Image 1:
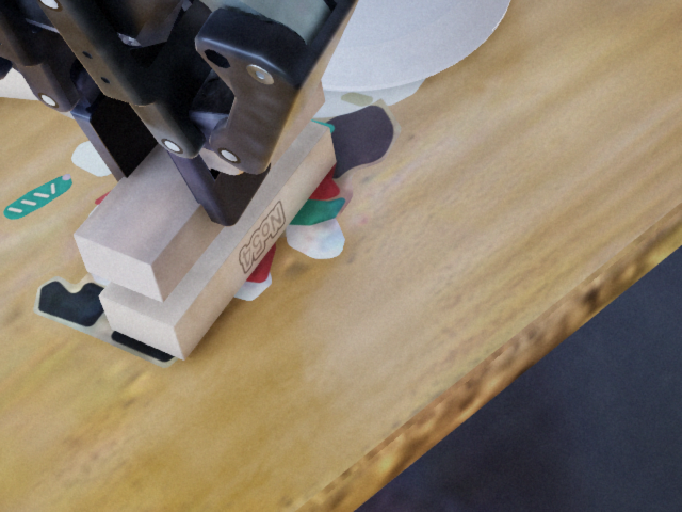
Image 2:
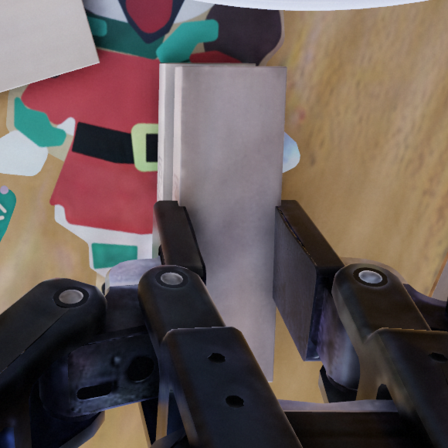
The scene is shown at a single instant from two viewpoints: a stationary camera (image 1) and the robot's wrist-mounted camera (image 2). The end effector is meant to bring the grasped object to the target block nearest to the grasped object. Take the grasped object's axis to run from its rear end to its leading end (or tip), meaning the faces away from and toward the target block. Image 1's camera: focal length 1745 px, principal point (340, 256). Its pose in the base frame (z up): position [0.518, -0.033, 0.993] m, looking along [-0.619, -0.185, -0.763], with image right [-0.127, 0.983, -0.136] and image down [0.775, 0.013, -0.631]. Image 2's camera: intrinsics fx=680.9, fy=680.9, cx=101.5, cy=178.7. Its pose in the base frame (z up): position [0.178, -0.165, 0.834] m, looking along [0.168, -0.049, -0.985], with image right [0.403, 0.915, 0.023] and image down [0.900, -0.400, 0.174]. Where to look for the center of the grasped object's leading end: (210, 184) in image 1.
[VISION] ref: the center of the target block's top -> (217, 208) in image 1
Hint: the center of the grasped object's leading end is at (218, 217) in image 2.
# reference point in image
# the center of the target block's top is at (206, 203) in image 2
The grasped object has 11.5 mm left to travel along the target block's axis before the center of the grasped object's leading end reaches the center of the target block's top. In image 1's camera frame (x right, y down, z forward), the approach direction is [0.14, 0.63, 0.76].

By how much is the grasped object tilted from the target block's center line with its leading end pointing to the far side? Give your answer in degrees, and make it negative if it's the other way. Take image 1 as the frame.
-1
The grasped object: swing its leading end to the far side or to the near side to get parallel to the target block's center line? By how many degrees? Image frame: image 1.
1° to the far side
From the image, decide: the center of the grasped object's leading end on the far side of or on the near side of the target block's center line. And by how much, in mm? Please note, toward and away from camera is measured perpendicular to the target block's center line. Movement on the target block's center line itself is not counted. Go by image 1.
2 mm to the near side
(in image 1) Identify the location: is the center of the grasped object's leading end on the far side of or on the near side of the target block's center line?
Near side
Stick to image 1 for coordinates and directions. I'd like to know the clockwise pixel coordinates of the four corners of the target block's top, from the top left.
(256, 99), (331, 126), (173, 329), (95, 296)
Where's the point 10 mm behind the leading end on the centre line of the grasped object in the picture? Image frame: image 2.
(226, 226)
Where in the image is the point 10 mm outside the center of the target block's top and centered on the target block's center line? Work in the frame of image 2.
(213, 212)
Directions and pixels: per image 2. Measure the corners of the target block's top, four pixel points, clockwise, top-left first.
(164, 61), (257, 62), (245, 336), (158, 336)
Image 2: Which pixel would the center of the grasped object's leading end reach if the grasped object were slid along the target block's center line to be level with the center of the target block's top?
(210, 207)
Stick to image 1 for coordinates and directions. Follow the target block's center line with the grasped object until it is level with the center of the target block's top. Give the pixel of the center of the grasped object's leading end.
(218, 213)
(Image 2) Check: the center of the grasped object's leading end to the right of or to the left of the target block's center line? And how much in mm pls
1 mm right
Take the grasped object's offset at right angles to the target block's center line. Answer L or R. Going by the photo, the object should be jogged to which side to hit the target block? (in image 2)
L
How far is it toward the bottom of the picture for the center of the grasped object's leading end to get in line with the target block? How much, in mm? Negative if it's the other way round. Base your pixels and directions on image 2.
-1
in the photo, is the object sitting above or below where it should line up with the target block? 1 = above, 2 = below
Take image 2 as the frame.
2
